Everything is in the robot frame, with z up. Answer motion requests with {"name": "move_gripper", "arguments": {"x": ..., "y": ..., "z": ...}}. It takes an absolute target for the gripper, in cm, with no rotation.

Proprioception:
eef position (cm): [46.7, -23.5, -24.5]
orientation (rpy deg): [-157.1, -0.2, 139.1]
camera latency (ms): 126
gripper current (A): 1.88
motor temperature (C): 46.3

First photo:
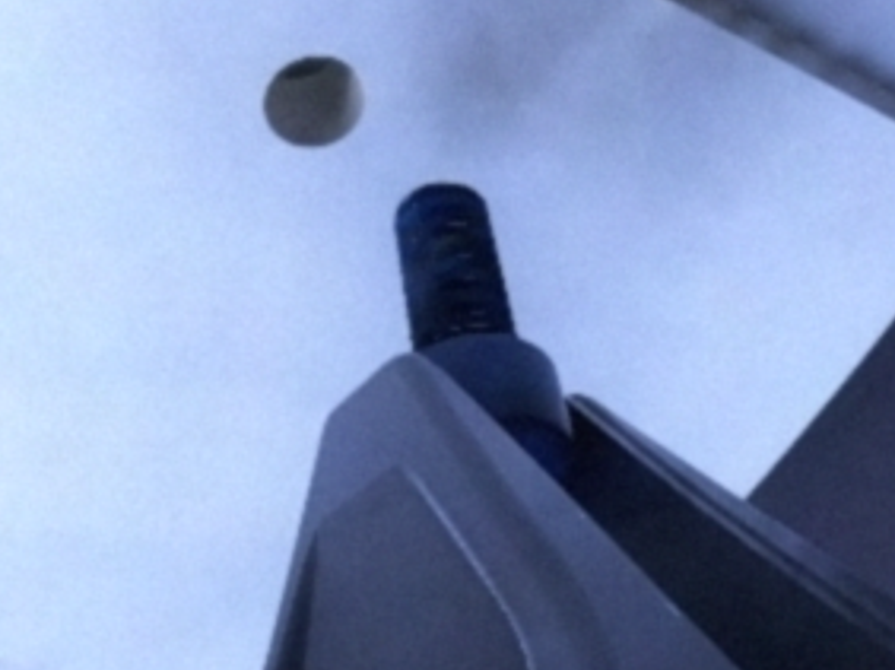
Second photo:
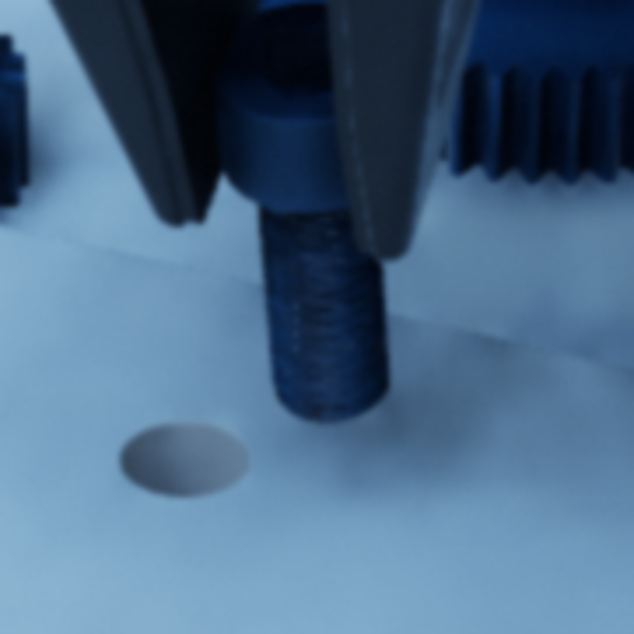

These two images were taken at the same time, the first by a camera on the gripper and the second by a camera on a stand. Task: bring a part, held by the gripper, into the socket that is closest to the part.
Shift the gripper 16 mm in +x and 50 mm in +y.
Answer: {"name": "move_gripper", "arguments": {"x": 48.3, "y": -18.5, "z": -24.5}}

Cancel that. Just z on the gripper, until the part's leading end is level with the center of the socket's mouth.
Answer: {"name": "move_gripper", "arguments": {"x": 46.7, "y": -23.5, "z": -25.5}}
